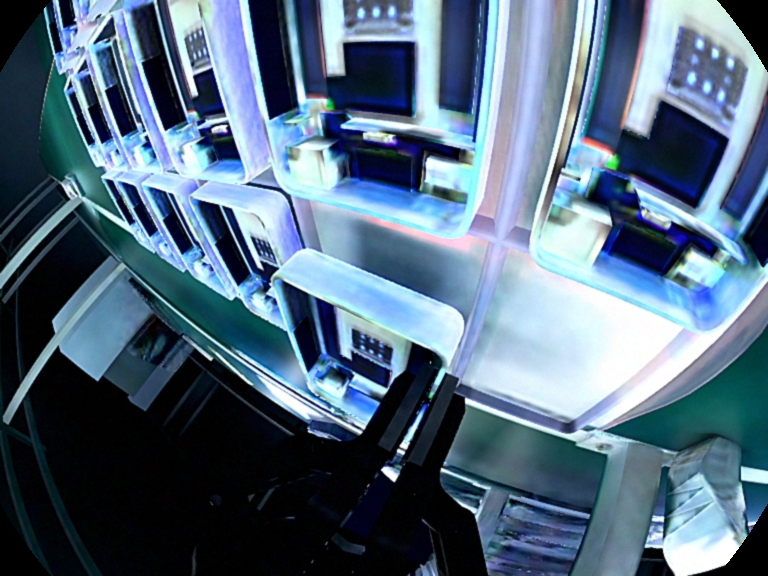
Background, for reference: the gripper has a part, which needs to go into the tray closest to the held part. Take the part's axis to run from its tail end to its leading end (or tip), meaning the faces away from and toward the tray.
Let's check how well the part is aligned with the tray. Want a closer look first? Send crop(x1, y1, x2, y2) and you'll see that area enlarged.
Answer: crop(170, 80, 540, 450)
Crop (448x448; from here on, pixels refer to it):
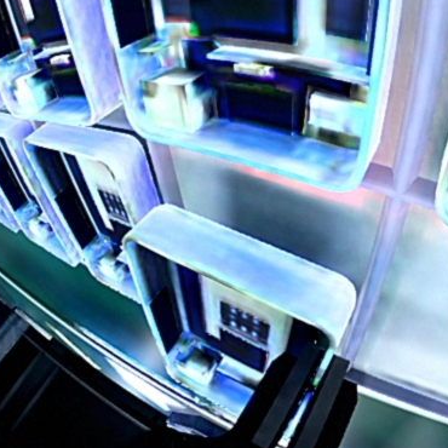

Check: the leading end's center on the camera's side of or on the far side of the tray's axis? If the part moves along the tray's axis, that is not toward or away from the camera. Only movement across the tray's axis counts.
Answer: Far side

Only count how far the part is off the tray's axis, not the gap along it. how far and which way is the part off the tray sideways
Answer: 4.8 mm right

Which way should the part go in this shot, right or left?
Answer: It should go left.

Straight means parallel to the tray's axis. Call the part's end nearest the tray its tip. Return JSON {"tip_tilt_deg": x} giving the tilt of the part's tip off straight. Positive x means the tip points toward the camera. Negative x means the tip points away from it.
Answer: {"tip_tilt_deg": -4}

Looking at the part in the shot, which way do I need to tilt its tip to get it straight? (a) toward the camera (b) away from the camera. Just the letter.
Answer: a

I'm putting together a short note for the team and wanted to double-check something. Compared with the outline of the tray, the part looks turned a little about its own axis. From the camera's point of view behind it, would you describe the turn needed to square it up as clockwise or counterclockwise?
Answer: Counterclockwise

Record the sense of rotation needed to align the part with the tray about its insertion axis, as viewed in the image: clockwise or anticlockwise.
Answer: anticlockwise

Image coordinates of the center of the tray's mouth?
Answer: (262, 280)

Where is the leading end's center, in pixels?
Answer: (246, 329)

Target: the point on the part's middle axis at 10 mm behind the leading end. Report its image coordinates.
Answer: (233, 348)

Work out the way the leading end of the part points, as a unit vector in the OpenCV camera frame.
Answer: [0.46, -0.64, 0.61]

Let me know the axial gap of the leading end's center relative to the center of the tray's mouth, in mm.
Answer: 19.5

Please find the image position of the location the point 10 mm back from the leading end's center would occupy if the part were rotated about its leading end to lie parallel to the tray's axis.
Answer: (233, 349)

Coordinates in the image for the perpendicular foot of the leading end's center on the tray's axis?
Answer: (238, 317)

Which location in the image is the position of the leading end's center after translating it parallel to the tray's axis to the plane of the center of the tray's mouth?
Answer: (269, 292)
